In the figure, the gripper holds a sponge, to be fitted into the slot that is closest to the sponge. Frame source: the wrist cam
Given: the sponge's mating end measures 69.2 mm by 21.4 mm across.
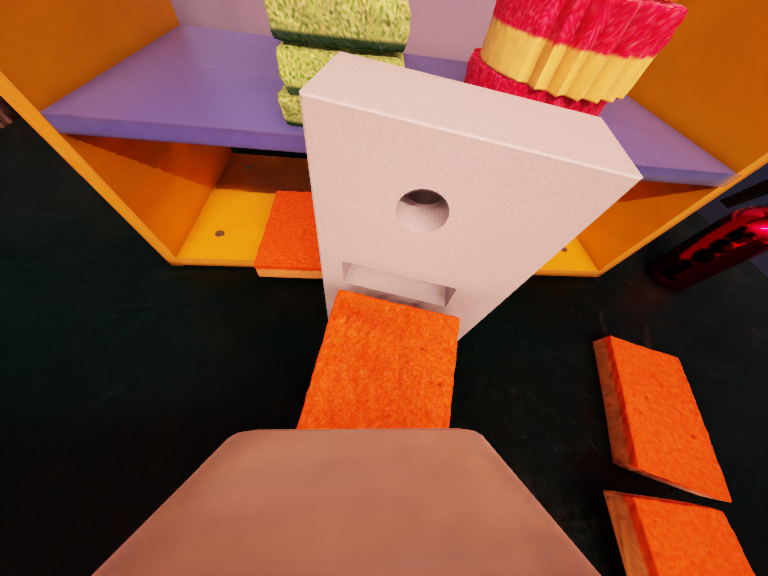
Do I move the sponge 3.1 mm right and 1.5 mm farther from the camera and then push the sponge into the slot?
No. That move goes the wrong way. Tilt the sponge's tail end 12° closer to the camera, pivoting on its leading end. Shift the sponge 3.1 mm left and 1.5 mm farther from the camera. Then push it straight in.
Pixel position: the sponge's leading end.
[398, 307]
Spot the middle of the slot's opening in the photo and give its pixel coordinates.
[397, 285]
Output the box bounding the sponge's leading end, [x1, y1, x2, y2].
[339, 286, 462, 324]
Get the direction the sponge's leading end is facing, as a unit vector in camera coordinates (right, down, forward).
[0.22, -0.91, 0.36]
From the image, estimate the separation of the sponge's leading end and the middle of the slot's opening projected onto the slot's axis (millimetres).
15.9
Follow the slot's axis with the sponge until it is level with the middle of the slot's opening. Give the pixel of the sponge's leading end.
[402, 285]
